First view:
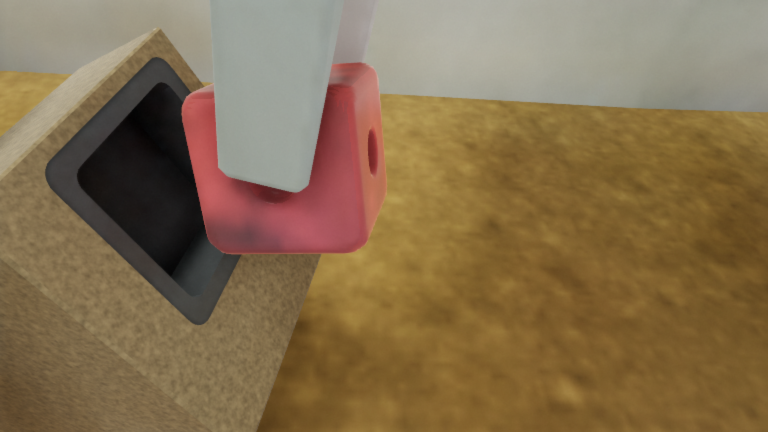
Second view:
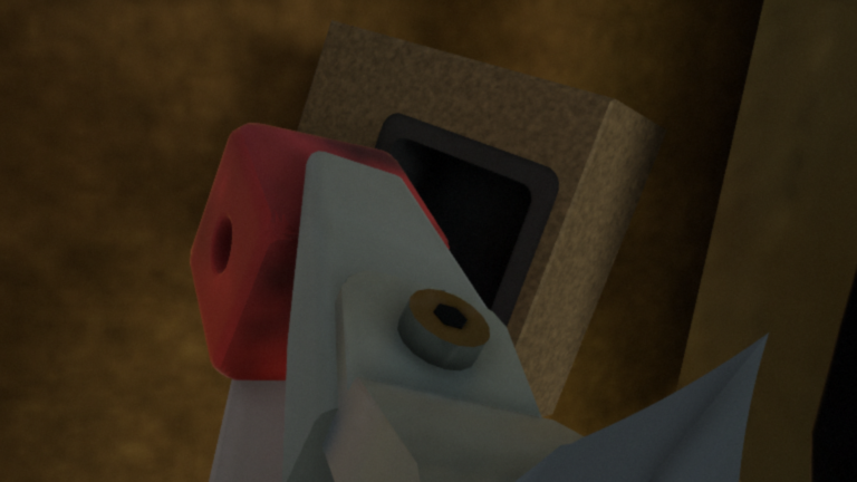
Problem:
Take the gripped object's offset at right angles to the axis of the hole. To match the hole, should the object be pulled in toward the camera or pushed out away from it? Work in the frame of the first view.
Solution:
Pulled in
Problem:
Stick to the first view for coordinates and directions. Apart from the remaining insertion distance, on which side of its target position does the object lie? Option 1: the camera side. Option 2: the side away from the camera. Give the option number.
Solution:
2
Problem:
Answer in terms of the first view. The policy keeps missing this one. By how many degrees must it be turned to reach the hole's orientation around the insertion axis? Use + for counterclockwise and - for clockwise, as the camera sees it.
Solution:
18.5°
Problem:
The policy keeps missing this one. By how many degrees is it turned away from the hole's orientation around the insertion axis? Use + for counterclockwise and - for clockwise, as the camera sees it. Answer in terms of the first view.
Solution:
-18.5°
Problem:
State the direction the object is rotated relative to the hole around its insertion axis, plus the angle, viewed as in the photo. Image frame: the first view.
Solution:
clockwise, 18.5°
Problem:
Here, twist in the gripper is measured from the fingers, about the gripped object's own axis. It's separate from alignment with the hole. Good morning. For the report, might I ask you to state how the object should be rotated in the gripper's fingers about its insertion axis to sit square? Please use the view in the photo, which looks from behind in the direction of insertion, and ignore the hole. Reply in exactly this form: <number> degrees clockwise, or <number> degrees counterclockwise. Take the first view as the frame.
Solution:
2.4 degrees counterclockwise
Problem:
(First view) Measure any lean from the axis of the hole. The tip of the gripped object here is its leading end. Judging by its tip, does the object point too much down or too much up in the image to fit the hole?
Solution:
up
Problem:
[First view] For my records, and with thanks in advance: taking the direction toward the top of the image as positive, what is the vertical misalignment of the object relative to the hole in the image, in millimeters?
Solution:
+3.0 mm
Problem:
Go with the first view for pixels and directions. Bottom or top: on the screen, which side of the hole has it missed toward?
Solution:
top
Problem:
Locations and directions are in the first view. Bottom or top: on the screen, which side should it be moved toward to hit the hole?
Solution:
bottom
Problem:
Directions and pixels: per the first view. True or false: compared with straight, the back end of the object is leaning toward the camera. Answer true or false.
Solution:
false
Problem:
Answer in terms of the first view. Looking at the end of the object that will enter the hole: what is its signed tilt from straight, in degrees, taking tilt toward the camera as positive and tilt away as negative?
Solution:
13.1°
